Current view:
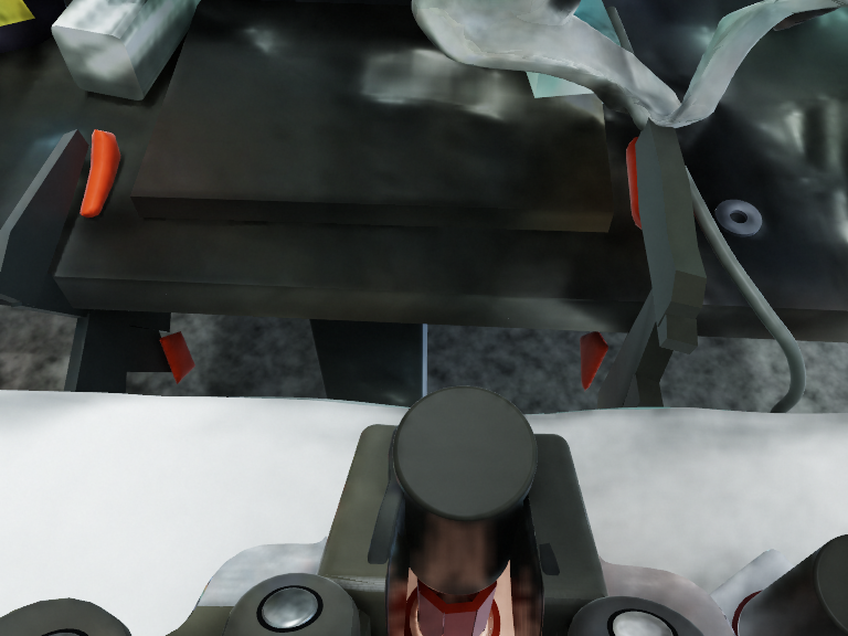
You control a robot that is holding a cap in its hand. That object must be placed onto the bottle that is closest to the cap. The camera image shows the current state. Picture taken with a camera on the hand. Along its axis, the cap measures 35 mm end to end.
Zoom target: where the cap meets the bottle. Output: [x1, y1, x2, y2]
[280, 316, 600, 636]
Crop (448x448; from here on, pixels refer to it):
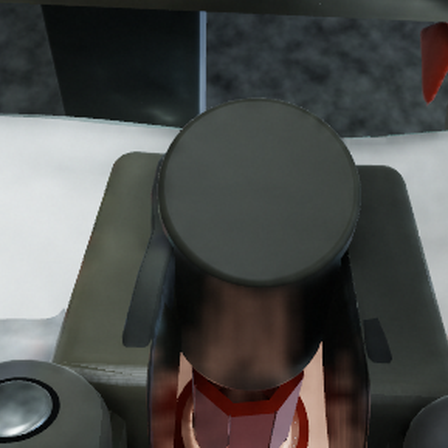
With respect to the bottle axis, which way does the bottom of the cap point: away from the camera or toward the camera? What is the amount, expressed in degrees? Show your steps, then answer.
Bottom at [248, 312]
30 mm back along its center line: [257, 206]
If it were straight, that would be at [258, 201]
The difference has a component of 5.6 px toward the camera
At about 10.8 px/mm, that's 5.6 / 10.8 = 0.5 mm
Its back end leans asin(0.5 / 30) = 1° that way, so its bottom points away from the camera
Final answer: 1° away
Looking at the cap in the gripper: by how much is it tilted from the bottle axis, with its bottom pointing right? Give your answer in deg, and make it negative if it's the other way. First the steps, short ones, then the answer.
Bottom at [248, 312]
30 mm back along its center line: [257, 206]
If it were straight, that would be at [258, 201]
The difference has a component of 0.5 px left
At about 11.66 px/mm, that's 0.5 / 11.66 = 0.0 mm
Its back end leans asin(0.0 / 30) = 0° that way
Final answer: 0
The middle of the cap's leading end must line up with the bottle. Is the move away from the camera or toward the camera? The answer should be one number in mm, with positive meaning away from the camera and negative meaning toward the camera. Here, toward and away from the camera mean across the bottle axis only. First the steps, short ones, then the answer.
Bottom at [248, 312], bottle at [247, 358]
Gap along the axis ≈ 2.5 mm
Pushed straight on, it lands at [247, 319]
Its miss has a component of 38.3 px away from the camera
Scale that way ≈ 9.08 px/mm
Offset = 38.3 / 9.08 = 4.2 mm
Final answer: -4.2
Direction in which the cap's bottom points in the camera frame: [0.01, 0.54, 0.84]
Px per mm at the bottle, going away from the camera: 9.3
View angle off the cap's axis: 17°
